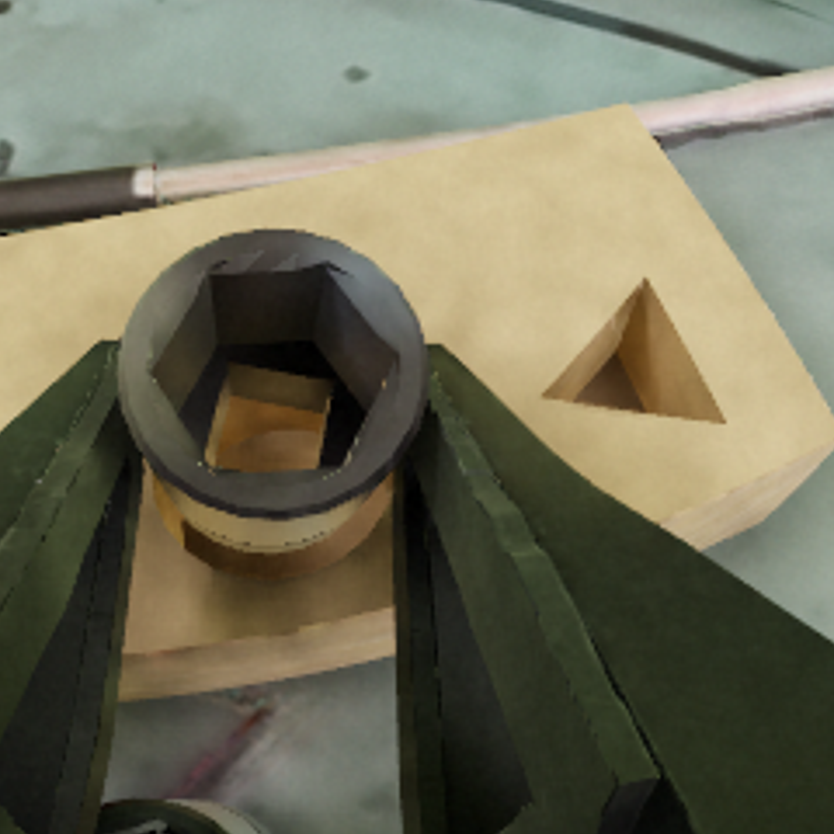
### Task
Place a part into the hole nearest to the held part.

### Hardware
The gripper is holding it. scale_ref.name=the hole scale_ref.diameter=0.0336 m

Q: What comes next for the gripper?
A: Tilt the part's top 3.7° to the left and 14.1° away from the viewer, pivoting on its lower end. Then guide it straight in.
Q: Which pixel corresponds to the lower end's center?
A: (267, 449)
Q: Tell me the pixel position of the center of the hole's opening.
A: (271, 465)
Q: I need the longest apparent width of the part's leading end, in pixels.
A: 217 px
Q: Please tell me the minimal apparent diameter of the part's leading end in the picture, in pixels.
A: 204 px
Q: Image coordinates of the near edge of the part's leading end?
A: (291, 551)
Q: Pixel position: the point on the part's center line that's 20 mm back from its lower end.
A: (270, 412)
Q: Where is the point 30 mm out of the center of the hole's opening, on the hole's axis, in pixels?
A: (245, 357)
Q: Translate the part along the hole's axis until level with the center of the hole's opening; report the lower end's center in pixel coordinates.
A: (272, 467)
